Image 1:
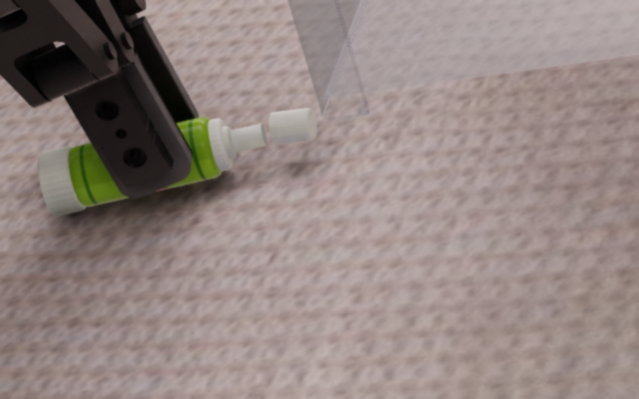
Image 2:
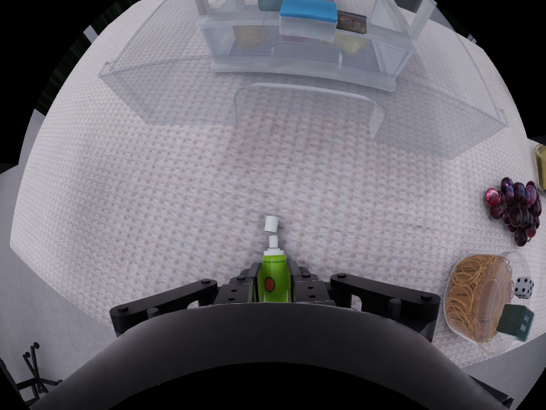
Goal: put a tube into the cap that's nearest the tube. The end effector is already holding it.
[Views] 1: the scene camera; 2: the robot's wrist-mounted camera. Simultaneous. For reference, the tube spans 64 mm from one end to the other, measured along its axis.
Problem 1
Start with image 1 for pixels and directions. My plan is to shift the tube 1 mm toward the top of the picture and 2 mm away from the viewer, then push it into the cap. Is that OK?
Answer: Not yet. Tilt the tube's tail end 6° toward the top of the picture and 9° away from the viewer, pivoting on its leading end. Then make that move, and slide it straight in.
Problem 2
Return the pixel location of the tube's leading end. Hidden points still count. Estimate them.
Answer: [264, 134]
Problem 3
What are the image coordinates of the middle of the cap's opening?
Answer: [274, 128]
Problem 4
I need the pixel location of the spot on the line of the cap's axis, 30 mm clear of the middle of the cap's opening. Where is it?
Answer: [174, 141]
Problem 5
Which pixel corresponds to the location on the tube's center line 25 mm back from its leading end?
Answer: [178, 154]
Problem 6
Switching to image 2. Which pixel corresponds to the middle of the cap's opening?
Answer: [270, 231]
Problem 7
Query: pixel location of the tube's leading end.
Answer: [273, 235]
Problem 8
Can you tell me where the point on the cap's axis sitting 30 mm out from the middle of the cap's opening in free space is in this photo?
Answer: [264, 272]
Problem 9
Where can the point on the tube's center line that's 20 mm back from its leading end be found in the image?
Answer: [274, 262]
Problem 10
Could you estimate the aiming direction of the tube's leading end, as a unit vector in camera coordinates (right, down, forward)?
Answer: [-0.04, -0.98, 0.19]
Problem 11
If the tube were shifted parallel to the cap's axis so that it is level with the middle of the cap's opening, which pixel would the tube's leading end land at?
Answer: [273, 232]
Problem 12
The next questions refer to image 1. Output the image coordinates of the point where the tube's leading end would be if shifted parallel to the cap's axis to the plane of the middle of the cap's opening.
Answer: [272, 133]
